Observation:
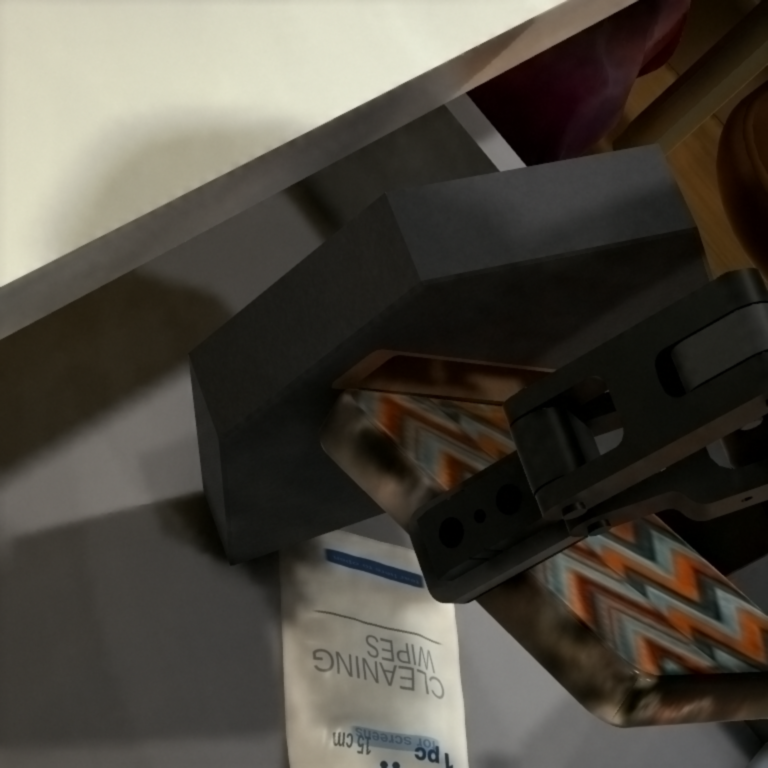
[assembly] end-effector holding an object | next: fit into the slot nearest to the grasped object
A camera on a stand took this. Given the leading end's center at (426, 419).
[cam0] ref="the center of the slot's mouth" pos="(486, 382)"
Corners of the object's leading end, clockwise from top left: (339, 384), (531, 406), (503, 451), (310, 434)
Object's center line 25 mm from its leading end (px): (492, 481)
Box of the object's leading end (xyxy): [310, 384, 531, 451]
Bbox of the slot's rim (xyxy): [352, 354, 607, 407]
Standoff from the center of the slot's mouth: 0.0035 m
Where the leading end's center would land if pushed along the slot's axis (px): (421, 407)
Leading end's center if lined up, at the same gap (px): (491, 395)
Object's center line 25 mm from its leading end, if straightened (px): (462, 511)

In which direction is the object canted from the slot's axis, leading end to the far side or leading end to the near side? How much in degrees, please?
14° to the far side

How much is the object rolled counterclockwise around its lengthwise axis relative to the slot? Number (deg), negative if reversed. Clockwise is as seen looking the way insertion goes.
-2

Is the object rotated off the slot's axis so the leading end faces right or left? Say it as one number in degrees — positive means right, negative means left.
-21
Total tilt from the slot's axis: 25°
